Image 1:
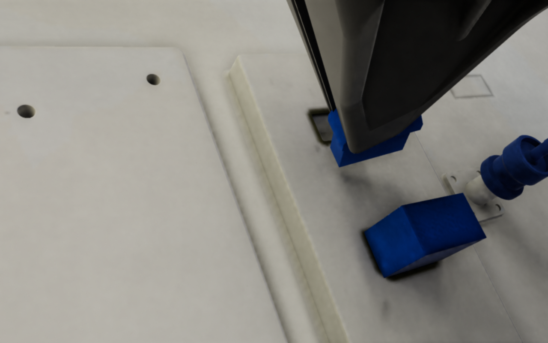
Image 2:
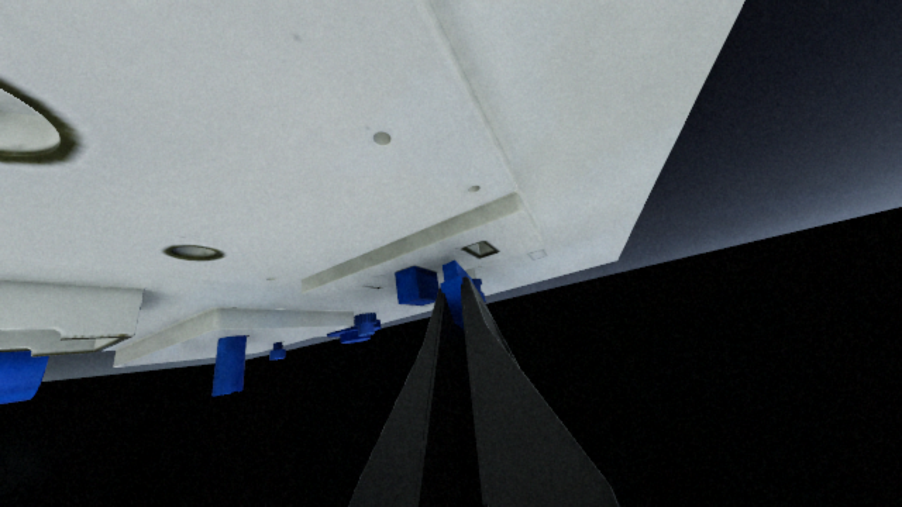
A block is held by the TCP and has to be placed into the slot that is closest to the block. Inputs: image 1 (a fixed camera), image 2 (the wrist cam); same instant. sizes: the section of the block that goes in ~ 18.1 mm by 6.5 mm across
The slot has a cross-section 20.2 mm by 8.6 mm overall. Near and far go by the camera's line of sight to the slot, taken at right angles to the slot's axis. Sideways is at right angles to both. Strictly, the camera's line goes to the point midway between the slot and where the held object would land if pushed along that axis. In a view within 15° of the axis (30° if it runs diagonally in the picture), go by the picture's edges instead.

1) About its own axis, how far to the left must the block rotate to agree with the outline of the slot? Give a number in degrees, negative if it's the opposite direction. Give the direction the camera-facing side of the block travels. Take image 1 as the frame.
-3
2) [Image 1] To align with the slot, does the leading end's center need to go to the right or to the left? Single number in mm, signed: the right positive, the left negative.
-8.3
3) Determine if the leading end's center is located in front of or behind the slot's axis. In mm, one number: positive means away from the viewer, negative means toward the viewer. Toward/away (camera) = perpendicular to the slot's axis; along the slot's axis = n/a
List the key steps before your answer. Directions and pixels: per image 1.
Image 1: leading end at [366, 148], slot at [346, 124]
Image 2: leading end at [457, 272], slot at [481, 250]
Let g be the gap along the axis, d the offset away from image 1's camera, and s the offset to the right in image 1
s ≈ 8.3 mm
In image 1 it looks -1.0 mm out along the axis: 0.74 g + 0.67 d - 0.03 s = -1.0
In image 2 it looks -12.9 mm across the axis (right is positive): 0.72 d - 0.7 s = -12.9
Solving: g = 7.9 mm, d = -9.8 mm
=> -9.8
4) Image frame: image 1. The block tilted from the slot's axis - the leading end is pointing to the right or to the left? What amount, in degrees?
right, 17°
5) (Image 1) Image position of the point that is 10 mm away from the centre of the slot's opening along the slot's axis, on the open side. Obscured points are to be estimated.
[365, 103]
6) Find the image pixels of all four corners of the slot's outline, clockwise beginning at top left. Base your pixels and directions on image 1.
[311, 114], [367, 109], [379, 134], [323, 141]
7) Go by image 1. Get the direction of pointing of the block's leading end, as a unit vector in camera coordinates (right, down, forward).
[-0.04, 0.53, 0.85]
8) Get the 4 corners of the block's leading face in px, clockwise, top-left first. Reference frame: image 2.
[441, 265], [454, 259], [472, 278], [460, 283]
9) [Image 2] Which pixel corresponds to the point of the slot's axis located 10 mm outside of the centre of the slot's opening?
[486, 270]
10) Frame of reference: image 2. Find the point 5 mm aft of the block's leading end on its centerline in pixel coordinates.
[459, 281]
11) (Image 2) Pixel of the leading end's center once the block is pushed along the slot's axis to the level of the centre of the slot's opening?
[454, 256]
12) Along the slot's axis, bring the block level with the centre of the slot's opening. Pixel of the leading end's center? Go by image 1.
[350, 163]
